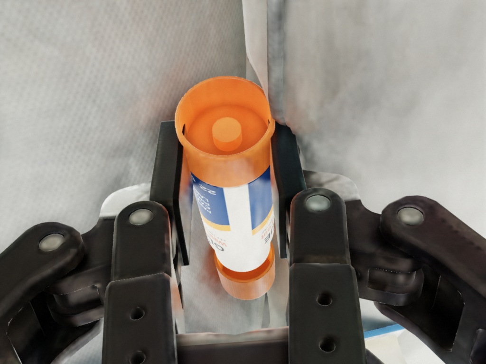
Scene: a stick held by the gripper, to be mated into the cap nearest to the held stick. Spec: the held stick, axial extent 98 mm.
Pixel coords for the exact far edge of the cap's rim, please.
[240, 229]

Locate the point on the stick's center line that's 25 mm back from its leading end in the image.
[239, 222]

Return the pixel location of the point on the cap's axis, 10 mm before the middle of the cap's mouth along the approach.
[242, 244]

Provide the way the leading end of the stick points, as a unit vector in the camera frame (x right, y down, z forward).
[0.05, 0.45, 0.89]

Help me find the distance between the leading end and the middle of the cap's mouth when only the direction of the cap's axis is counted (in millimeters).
13

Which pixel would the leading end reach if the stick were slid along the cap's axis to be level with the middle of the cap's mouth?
[244, 257]

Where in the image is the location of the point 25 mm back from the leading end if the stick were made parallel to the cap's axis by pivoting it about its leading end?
[237, 217]

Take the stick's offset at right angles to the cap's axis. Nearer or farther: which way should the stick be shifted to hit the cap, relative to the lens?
Farther

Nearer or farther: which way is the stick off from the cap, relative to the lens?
Nearer

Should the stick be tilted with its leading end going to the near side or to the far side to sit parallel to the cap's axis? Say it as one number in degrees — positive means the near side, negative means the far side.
4

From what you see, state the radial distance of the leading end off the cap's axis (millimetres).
2
